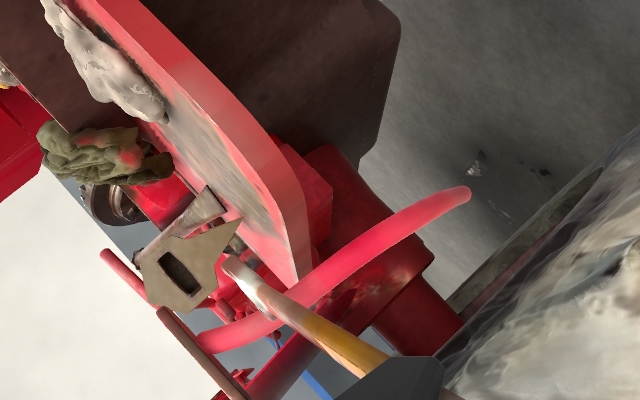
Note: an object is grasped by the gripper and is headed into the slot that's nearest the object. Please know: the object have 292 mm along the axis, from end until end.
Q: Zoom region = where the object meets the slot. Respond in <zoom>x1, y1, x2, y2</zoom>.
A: <zoom>90, 160, 320, 390</zoom>
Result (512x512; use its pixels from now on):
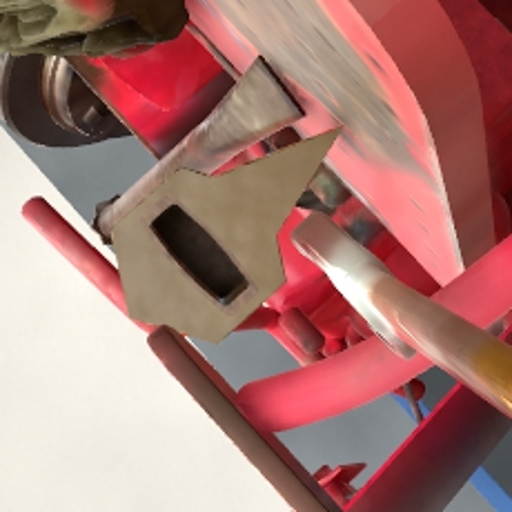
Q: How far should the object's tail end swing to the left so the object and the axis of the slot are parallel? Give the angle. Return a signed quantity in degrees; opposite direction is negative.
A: 5
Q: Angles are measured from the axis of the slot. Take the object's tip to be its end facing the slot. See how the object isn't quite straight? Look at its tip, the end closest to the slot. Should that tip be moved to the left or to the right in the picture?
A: Right
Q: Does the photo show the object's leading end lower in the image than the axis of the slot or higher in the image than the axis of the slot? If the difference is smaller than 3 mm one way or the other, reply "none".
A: Higher
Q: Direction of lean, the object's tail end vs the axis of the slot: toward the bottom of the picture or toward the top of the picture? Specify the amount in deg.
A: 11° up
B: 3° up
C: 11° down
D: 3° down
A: D
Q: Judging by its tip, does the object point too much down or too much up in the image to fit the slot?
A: up
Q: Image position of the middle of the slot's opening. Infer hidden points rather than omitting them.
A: (199, 255)
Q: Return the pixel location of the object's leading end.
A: (347, 276)
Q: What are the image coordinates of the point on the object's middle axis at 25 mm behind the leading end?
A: (373, 293)
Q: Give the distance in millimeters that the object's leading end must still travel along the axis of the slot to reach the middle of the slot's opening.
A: Can't tell exactly from nearly end-on: roughly 174 to 226 mm. A look from the side would settle it.
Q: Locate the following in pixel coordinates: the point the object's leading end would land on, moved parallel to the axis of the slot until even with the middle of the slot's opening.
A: (278, 231)
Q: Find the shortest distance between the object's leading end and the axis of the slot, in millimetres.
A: 28.8 mm
